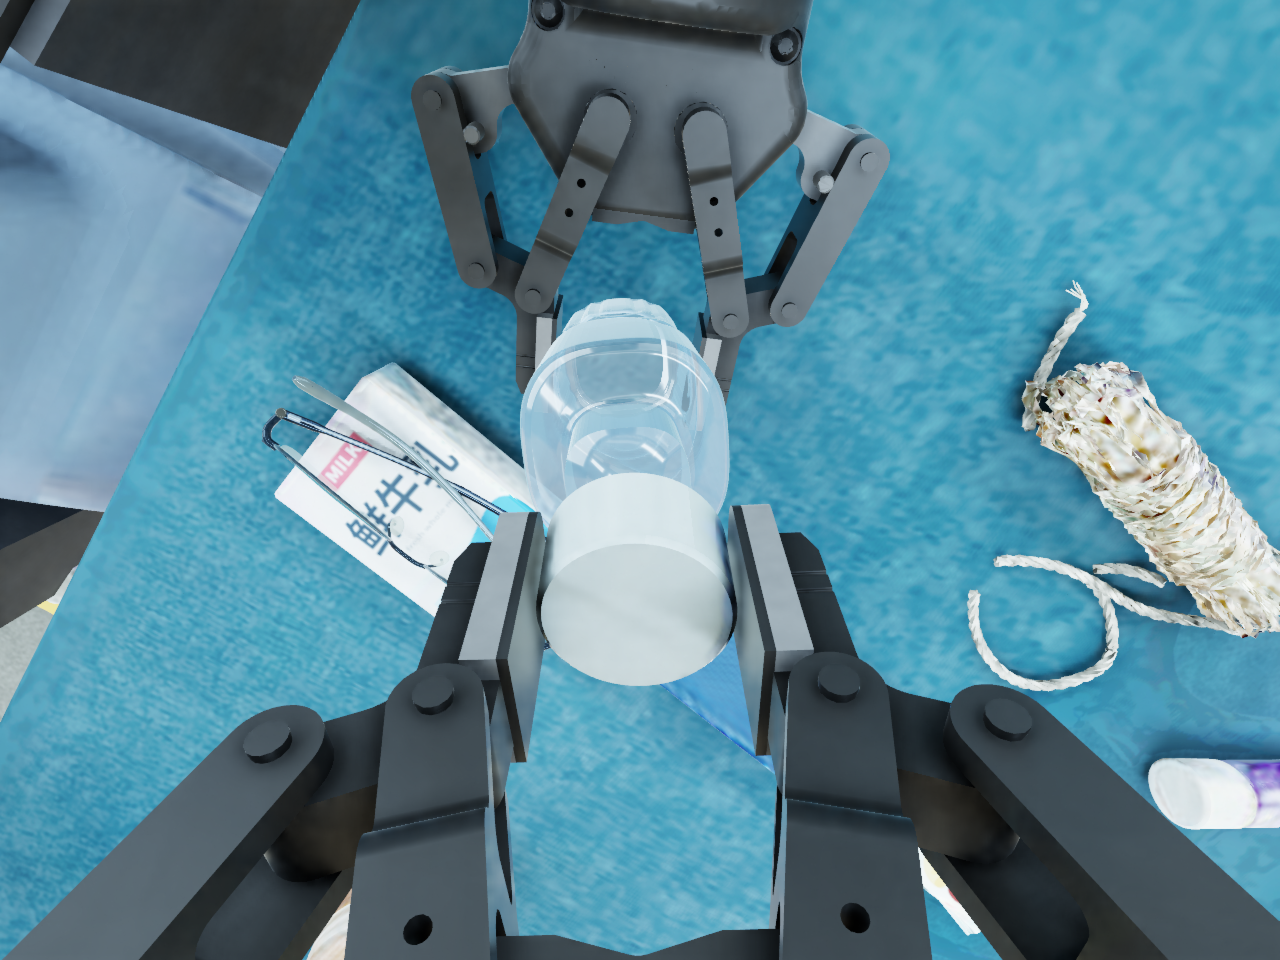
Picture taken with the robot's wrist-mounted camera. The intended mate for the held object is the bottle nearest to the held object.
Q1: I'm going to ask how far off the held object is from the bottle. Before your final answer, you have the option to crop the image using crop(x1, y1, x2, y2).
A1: crop(470, 370, 780, 680)
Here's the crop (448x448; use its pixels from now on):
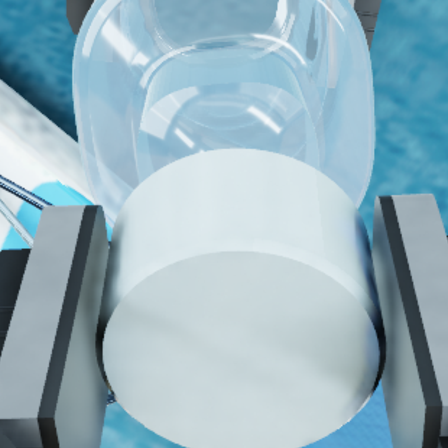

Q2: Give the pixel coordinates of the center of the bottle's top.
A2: (229, 174)

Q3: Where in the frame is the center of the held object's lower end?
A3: (240, 259)

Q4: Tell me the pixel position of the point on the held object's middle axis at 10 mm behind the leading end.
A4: (240, 312)

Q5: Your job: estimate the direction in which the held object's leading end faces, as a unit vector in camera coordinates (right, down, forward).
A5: [0.00, -0.56, 0.83]

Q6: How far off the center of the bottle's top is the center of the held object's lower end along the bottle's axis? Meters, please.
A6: 0.013 m

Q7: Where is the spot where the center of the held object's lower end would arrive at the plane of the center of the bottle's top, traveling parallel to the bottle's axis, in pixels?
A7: (238, 225)

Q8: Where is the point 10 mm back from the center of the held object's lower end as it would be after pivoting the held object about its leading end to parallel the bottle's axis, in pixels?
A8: (243, 292)

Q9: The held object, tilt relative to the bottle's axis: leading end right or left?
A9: Right

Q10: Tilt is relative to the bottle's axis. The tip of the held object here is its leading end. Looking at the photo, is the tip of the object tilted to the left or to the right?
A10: To the right.

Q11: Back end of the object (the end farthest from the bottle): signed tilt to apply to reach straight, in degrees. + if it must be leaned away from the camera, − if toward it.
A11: -17°

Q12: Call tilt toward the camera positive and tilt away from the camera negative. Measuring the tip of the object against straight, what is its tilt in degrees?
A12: +17°

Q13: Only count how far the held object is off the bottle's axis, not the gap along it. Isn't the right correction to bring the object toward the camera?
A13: Yes

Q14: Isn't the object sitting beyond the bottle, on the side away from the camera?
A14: Yes

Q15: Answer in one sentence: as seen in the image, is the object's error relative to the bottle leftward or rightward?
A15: Its error is rightward.

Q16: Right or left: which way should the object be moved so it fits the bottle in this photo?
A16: left

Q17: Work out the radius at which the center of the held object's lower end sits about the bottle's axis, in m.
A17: 0.008 m
